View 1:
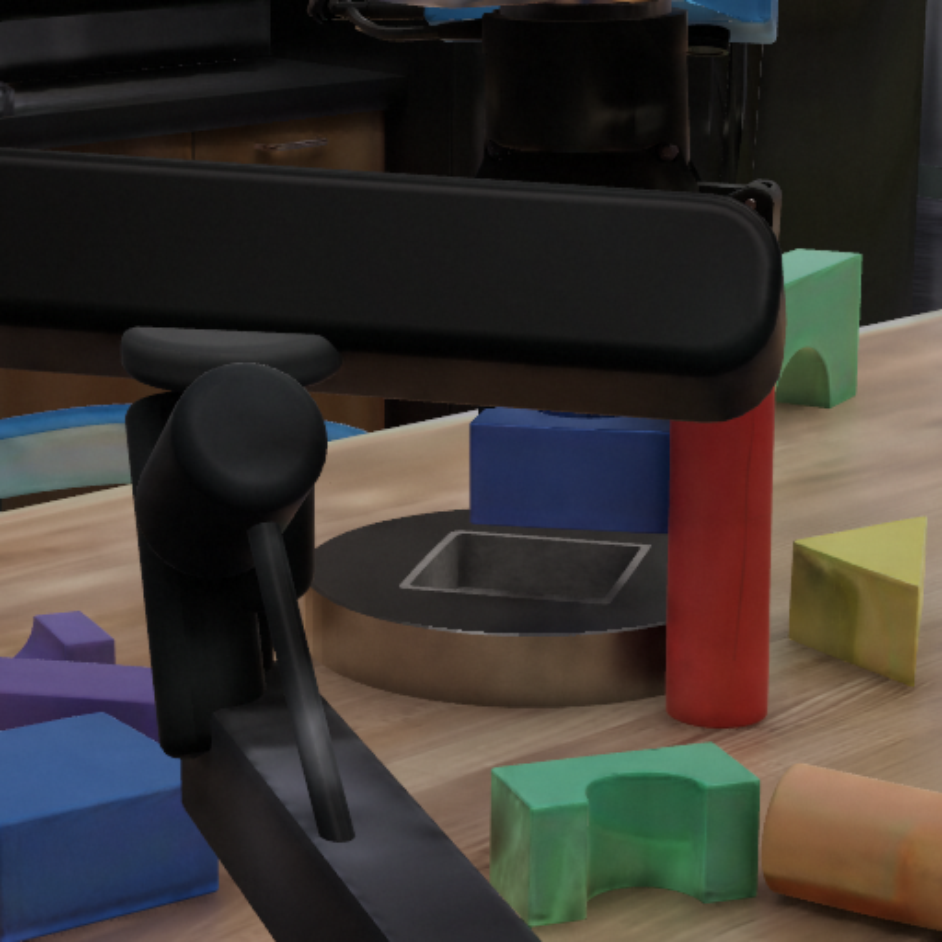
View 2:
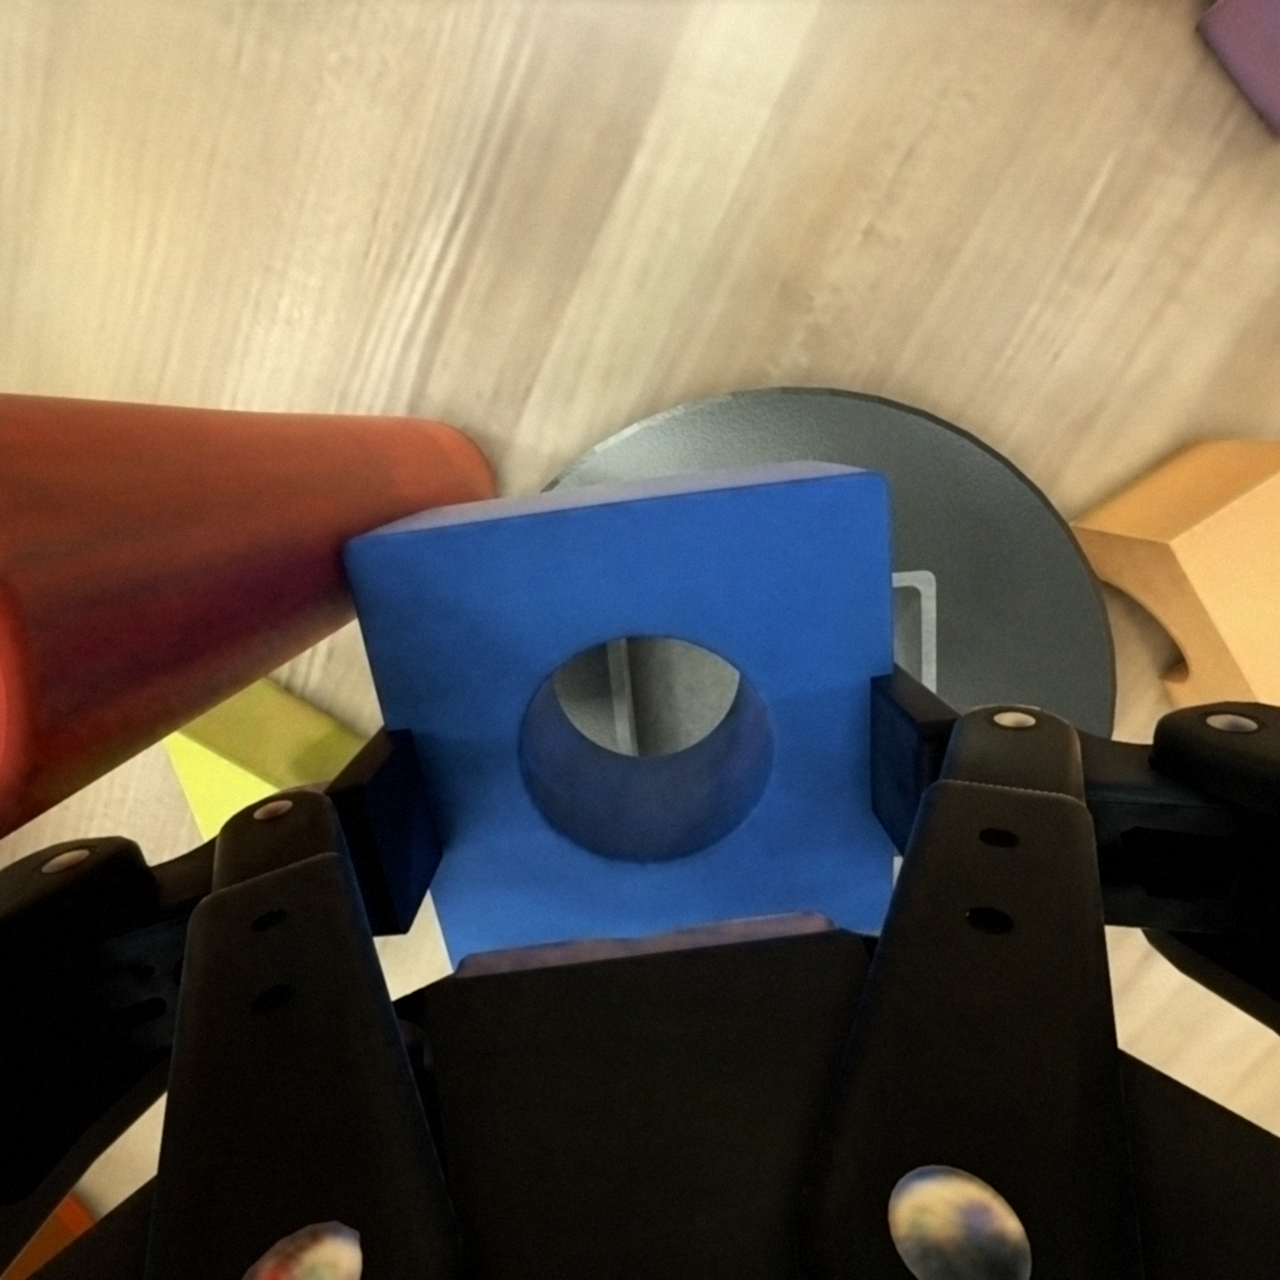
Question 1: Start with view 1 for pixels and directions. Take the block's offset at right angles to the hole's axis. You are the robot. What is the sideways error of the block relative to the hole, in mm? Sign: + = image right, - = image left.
+23 mm
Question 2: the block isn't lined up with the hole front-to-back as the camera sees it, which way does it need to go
back, away from the camera
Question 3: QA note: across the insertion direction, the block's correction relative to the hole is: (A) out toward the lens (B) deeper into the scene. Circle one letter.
B
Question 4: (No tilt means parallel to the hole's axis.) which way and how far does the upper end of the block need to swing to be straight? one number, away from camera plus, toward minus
-3°
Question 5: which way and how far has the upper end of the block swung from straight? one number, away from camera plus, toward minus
+3°
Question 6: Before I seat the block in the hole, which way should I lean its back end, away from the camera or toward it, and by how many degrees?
Toward the camera, by 3 degrees.
